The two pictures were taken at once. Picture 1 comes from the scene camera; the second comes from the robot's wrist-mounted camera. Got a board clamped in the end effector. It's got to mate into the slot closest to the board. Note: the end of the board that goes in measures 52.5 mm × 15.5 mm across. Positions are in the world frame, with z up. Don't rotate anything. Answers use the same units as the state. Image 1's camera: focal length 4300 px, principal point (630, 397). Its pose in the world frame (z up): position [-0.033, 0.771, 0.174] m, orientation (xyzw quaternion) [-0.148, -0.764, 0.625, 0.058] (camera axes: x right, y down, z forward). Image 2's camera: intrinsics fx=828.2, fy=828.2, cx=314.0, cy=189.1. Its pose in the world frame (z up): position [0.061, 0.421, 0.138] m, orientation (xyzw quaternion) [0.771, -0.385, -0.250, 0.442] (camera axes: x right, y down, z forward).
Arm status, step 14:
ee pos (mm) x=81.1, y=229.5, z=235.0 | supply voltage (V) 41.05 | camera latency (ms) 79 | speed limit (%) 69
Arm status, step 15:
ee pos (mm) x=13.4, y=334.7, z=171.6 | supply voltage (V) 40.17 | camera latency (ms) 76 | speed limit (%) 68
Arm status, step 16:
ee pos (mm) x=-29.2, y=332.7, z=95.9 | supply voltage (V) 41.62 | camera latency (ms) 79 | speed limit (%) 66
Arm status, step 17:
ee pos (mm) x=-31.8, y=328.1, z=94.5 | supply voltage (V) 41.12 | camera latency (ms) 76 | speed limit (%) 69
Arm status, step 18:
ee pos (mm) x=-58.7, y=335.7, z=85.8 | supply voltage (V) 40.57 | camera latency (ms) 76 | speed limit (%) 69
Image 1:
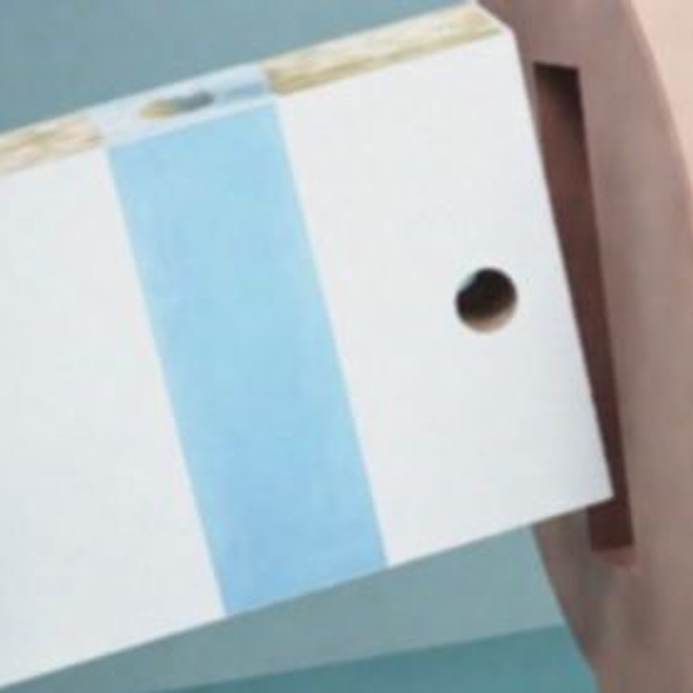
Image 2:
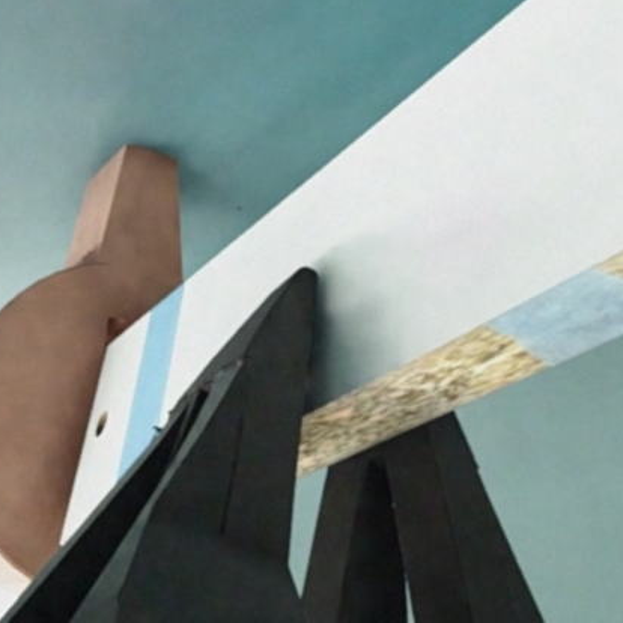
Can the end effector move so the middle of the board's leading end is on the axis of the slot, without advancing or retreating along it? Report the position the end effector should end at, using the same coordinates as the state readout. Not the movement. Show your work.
Now at x=-58.7, y=335.7, z=85.8
Move by x=0.0, y=-5.2, z=-8.8
x: -58.7 + 0.0 = -58.7
y: 335.7 - 5.2 = 330.5
z: 85.8 - 8.8 = 77.0
So: x=-58.7, y=330.5, z=77.0
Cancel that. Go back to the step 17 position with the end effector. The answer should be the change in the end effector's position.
x=26.9, y=-7.6, z=8.7
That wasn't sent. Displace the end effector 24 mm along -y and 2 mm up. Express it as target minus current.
x=0.0, y=-24.0, z=2.0
